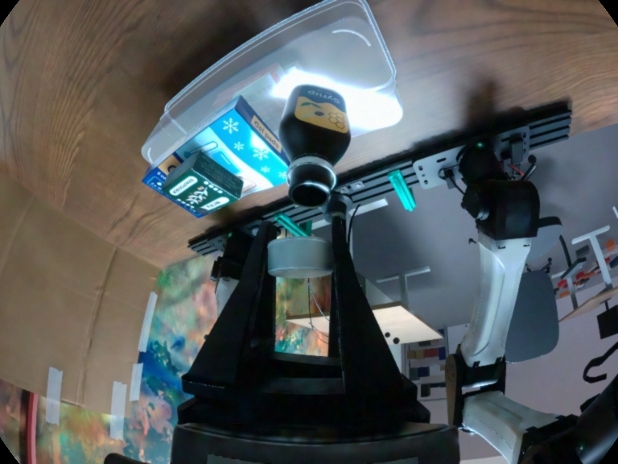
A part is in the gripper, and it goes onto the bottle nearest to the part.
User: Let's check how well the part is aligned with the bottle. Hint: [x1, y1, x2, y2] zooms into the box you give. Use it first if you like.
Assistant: [220, 150, 410, 340]
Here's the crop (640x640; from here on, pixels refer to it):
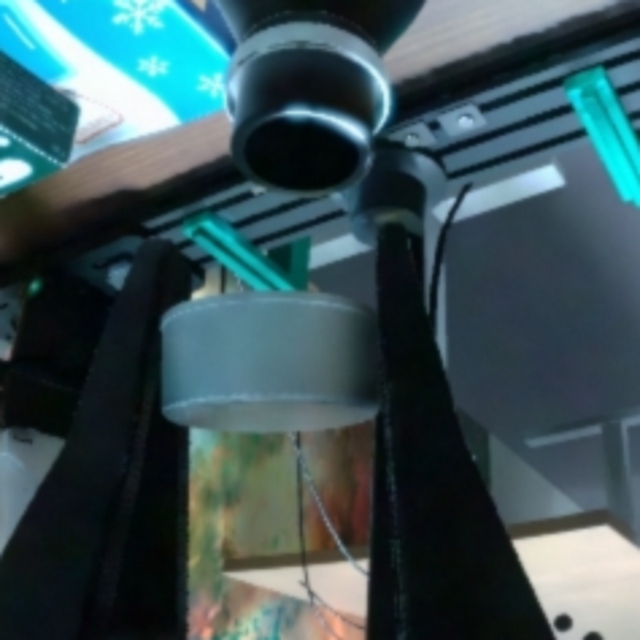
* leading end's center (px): (269, 321)
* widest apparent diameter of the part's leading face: 216 px
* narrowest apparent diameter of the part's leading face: 58 px
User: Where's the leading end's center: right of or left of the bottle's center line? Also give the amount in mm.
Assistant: left, 2.6 mm
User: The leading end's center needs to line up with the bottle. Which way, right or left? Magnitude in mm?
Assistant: right, 2.6 mm
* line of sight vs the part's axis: 74.9 degrees
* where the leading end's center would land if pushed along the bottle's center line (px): (288, 128)
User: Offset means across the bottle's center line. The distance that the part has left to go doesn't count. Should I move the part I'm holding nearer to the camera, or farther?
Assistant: I should move it farther.
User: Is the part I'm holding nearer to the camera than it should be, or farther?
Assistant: It's nearer than it should be.
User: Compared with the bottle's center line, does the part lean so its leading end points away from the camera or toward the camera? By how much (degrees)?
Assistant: toward, 13.4 degrees
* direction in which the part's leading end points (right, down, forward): [-0.02, -0.95, 0.31]
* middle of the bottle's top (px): (301, 155)
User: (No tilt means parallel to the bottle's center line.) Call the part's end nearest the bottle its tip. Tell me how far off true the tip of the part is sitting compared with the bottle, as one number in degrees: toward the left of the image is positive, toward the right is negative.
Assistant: 5.8°
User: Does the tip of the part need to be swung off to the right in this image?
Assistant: Yes.
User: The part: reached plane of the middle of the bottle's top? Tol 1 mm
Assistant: no
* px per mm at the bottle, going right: 5.9
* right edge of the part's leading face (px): (377, 320)
